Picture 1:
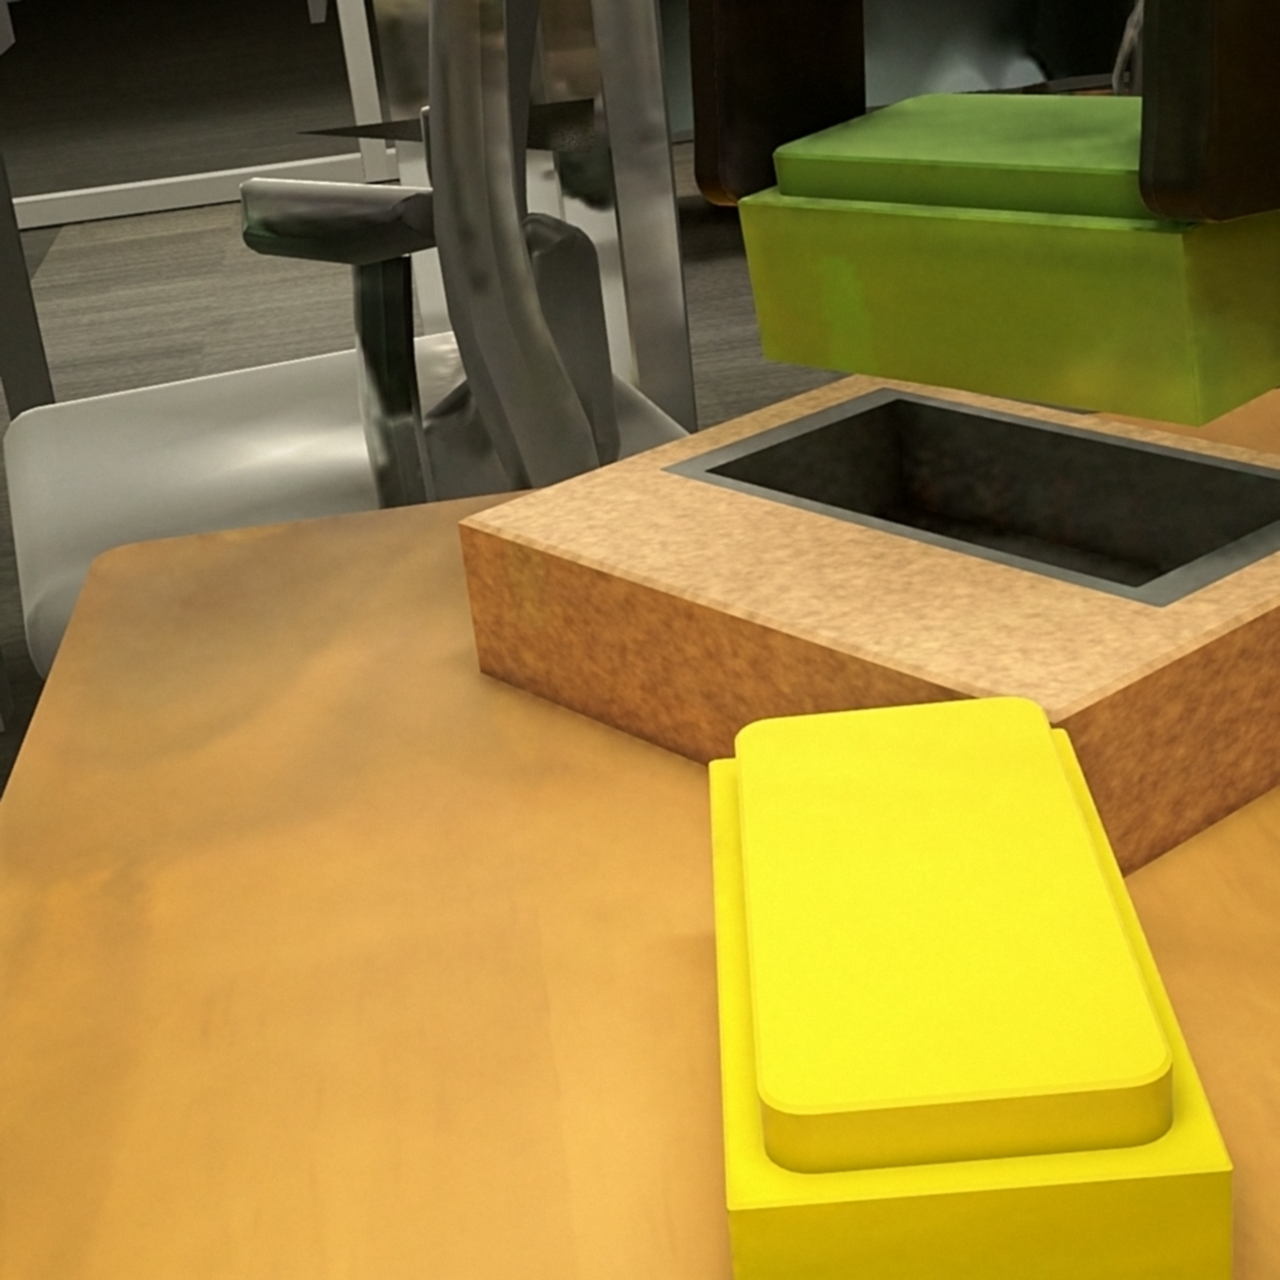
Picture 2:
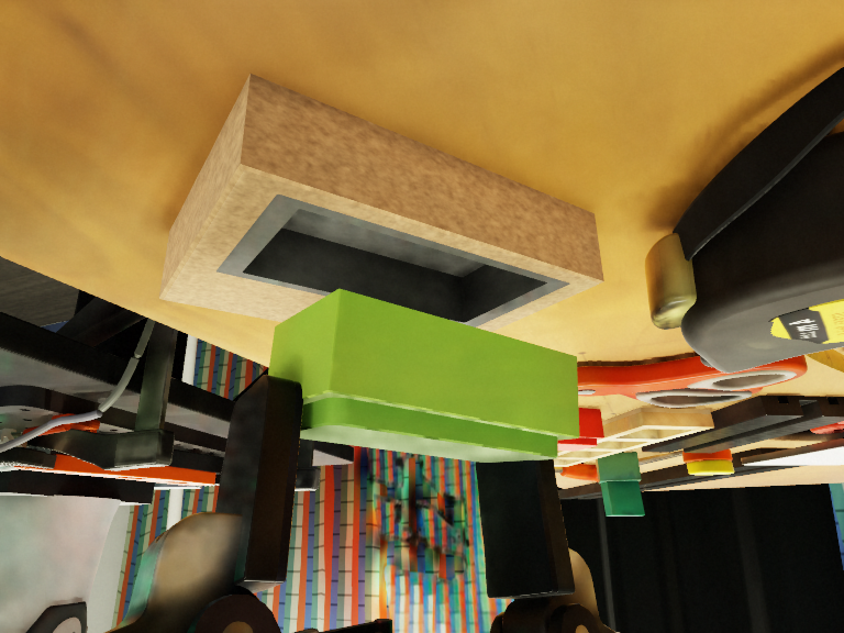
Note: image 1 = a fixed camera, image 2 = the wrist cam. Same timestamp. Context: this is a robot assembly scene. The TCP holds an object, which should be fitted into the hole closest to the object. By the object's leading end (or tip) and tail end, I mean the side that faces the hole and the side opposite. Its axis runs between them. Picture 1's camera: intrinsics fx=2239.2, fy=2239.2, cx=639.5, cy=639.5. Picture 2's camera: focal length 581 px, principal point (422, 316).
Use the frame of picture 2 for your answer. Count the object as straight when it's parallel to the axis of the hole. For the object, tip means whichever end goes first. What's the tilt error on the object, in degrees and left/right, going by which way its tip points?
4° right
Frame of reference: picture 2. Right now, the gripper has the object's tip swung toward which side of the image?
Right
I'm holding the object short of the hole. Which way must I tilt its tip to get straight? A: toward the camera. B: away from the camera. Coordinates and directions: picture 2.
B
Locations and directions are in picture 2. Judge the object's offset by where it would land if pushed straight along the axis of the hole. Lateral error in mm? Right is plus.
7 mm
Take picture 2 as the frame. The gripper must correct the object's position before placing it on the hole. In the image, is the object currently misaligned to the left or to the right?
To the right
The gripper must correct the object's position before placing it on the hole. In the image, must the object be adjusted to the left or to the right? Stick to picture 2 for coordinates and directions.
To the left
